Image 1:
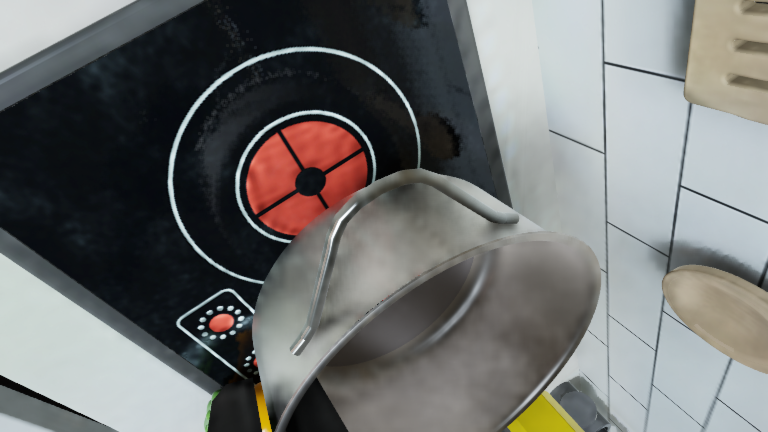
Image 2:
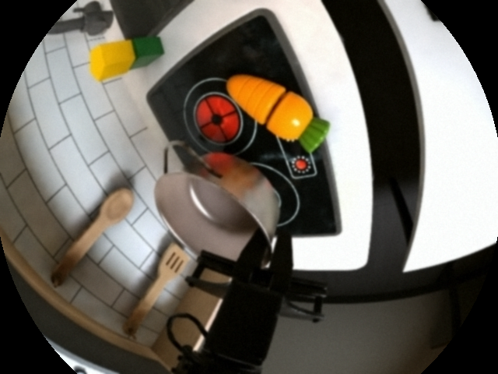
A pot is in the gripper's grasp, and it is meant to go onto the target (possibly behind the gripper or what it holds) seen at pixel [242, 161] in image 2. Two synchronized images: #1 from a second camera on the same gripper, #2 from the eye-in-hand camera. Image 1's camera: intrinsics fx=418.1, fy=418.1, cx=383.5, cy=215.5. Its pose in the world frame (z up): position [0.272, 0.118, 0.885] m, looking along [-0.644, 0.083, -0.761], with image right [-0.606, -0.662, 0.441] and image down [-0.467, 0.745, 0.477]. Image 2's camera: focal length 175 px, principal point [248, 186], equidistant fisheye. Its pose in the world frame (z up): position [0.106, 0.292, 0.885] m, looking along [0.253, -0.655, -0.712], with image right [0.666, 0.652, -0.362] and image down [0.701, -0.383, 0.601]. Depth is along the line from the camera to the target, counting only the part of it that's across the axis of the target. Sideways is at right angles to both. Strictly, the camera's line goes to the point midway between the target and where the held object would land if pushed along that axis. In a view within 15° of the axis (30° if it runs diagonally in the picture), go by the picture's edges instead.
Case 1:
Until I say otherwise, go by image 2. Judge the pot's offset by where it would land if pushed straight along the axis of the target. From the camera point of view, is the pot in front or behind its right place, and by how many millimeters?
Behind, 15.8 mm

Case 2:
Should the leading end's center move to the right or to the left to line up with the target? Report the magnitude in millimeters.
left, 13.7 mm

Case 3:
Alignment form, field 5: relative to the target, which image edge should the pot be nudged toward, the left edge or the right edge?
Left edge

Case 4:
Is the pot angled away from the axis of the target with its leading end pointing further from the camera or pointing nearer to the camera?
further

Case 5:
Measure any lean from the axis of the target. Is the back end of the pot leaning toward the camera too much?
Yes

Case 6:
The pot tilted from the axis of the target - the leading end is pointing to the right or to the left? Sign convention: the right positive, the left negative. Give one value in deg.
+3

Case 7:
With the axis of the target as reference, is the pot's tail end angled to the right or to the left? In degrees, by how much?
left, 3°
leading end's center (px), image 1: [384, 285]
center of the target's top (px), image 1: [354, 267]
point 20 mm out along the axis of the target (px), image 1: [370, 291]
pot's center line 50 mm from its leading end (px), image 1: [454, 384]
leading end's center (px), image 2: [231, 197]
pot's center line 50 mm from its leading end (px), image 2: [206, 231]
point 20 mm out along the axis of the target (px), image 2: [234, 171]
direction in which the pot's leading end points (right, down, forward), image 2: [0.38, -0.55, 0.74]
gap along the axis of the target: 40.2 mm
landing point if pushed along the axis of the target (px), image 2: [245, 176]
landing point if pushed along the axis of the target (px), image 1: [347, 235]

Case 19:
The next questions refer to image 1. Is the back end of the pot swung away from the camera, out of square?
Yes

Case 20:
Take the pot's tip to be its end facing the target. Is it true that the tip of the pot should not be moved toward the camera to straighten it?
Yes
